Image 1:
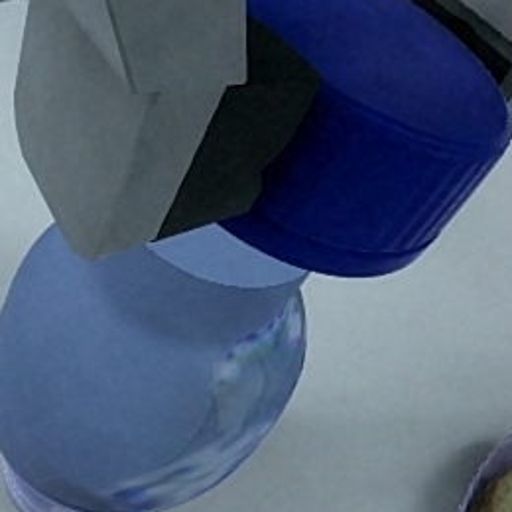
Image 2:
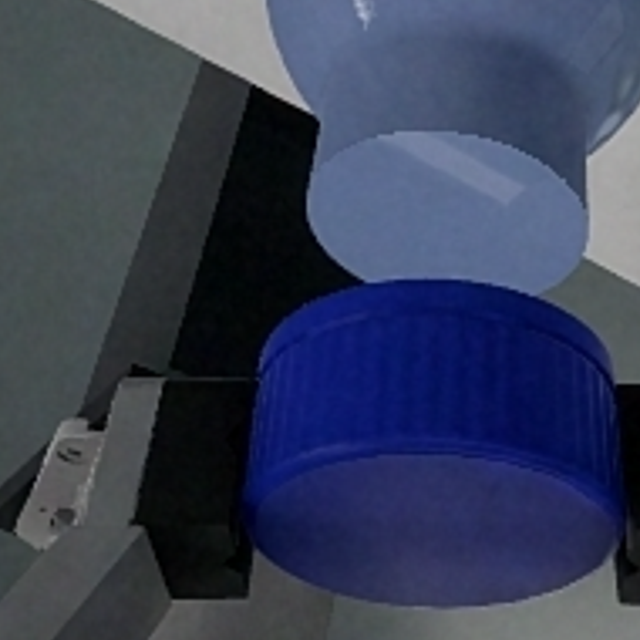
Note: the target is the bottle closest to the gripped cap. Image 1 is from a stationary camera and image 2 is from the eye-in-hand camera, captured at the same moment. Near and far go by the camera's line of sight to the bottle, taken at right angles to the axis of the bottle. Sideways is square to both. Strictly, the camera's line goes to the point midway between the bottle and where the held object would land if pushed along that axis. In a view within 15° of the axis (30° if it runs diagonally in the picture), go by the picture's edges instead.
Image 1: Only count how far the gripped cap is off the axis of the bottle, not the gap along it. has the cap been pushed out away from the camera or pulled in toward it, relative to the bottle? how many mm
pulled in toward the camera, 4 mm

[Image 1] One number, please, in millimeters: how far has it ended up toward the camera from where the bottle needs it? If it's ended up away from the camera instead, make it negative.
+4 mm

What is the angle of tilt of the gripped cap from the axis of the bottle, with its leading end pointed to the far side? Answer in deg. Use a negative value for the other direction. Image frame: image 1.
-3

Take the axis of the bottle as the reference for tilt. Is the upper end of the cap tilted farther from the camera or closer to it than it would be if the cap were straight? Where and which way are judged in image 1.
farther

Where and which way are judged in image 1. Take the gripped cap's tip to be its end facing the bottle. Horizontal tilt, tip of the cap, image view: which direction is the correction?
Right

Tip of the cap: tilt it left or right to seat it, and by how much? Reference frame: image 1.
Right by 2°

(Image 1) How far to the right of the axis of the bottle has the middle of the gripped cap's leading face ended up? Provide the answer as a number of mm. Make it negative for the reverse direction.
6

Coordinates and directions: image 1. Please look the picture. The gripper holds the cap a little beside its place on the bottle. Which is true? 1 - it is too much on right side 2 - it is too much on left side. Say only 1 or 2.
1
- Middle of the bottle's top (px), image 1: [226, 190]
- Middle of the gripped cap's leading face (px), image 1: [298, 143]
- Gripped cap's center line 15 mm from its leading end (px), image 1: [355, 44]
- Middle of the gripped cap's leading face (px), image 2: [436, 378]
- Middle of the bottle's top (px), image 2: [446, 226]
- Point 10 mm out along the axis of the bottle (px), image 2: [438, 297]
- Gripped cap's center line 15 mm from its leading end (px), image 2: [432, 510]
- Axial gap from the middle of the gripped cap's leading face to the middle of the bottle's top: 16 mm
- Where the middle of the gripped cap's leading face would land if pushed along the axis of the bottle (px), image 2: [448, 259]
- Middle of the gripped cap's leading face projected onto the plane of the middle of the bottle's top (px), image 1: [253, 223]
